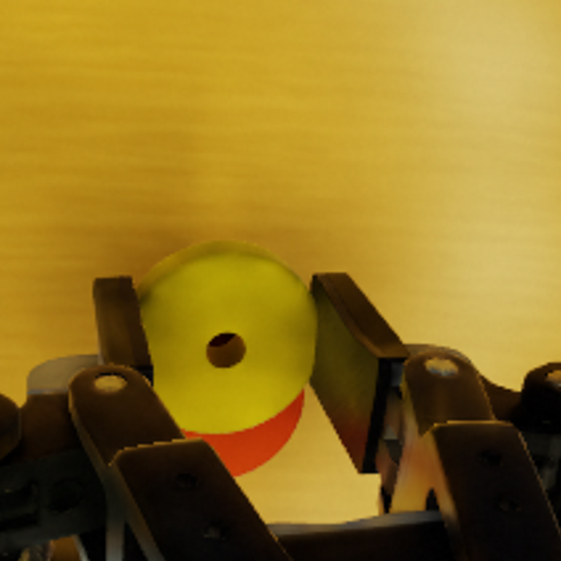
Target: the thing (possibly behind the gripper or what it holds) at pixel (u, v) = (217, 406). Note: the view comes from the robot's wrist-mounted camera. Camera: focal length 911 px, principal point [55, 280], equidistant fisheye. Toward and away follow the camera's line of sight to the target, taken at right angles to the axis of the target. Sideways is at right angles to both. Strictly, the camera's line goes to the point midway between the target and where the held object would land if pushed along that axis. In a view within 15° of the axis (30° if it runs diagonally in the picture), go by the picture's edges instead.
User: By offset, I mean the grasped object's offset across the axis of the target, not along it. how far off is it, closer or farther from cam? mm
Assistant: closer, 18 mm

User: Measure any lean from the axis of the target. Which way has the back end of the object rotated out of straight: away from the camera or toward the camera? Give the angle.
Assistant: Away from the camera, 4°
